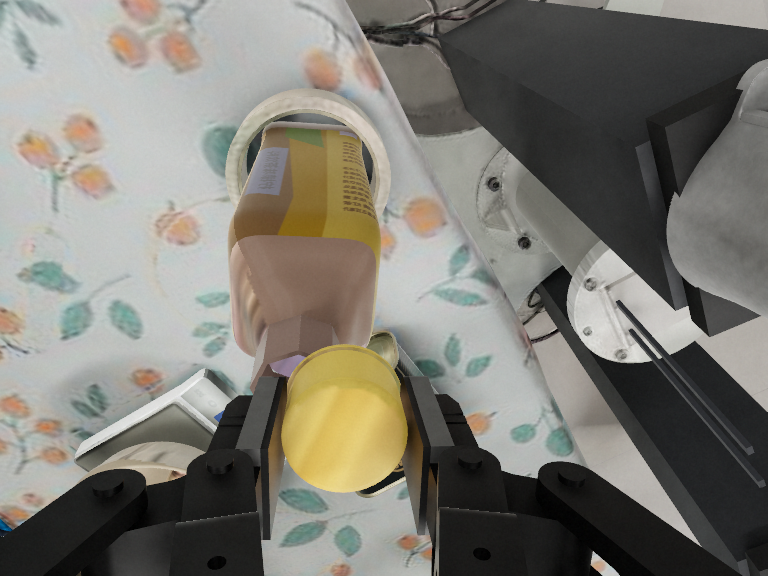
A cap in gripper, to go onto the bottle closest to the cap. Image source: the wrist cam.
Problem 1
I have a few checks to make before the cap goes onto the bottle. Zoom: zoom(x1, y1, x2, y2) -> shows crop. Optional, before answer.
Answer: zoom(160, 250, 460, 550)
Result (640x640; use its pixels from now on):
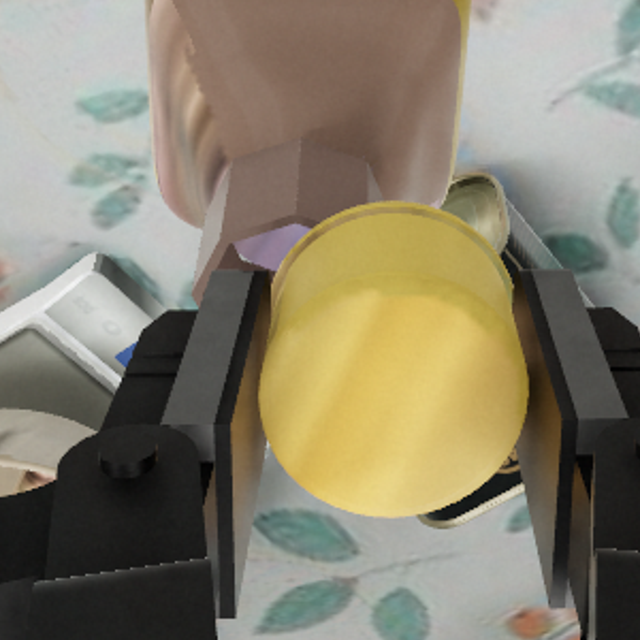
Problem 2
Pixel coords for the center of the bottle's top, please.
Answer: (294, 296)
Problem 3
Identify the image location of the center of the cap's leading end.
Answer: (392, 318)
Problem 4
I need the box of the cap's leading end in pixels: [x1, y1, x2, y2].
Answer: [265, 200, 516, 430]
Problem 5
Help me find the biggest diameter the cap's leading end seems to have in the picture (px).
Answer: 251
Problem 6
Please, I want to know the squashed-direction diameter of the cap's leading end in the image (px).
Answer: 229
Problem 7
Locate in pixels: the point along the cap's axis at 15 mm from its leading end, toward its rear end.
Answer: (393, 373)
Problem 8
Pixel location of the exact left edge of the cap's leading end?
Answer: (265, 318)
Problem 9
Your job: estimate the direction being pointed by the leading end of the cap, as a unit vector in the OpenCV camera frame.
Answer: [-0.08, -0.24, 0.97]
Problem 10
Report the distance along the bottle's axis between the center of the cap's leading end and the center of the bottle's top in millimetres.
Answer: 5.6 mm
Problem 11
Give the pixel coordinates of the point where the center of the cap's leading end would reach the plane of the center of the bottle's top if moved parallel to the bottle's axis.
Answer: (391, 290)
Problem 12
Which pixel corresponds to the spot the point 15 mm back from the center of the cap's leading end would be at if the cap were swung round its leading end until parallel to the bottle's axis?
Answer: (396, 401)
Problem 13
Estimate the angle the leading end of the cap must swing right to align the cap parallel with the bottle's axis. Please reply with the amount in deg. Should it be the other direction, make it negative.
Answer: -1
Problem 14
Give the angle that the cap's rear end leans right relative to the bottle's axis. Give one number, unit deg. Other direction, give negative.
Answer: -1
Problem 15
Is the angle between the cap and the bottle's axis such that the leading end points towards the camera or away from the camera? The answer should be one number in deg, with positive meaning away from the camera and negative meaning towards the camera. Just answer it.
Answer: 15
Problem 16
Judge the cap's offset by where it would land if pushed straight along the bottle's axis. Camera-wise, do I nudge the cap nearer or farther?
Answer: farther
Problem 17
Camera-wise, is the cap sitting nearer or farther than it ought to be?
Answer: nearer
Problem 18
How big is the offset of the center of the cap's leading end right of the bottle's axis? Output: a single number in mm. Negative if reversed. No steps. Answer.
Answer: 12.9
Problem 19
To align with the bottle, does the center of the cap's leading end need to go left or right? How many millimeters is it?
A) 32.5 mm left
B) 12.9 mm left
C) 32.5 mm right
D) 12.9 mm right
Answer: B
